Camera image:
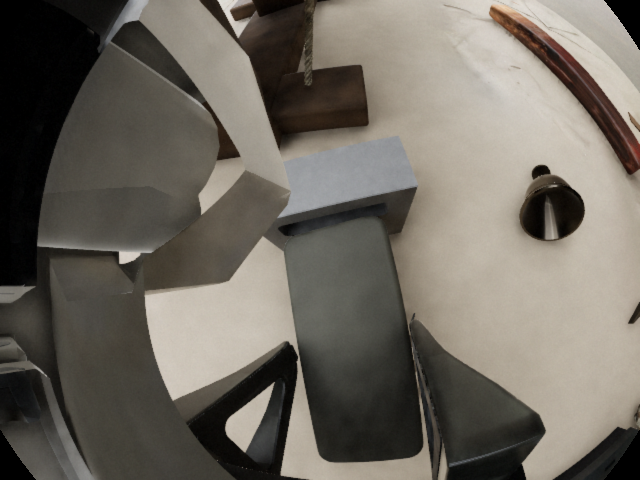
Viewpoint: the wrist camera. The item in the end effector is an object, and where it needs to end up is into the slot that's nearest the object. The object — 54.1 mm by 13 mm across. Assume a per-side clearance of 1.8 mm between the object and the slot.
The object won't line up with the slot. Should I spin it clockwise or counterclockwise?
Spin it 8° clockwise.

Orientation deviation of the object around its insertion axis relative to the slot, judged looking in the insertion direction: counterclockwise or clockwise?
counterclockwise

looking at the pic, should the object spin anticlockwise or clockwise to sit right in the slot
clockwise

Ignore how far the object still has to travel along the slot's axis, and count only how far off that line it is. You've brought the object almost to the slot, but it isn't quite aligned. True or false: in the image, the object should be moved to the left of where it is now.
False
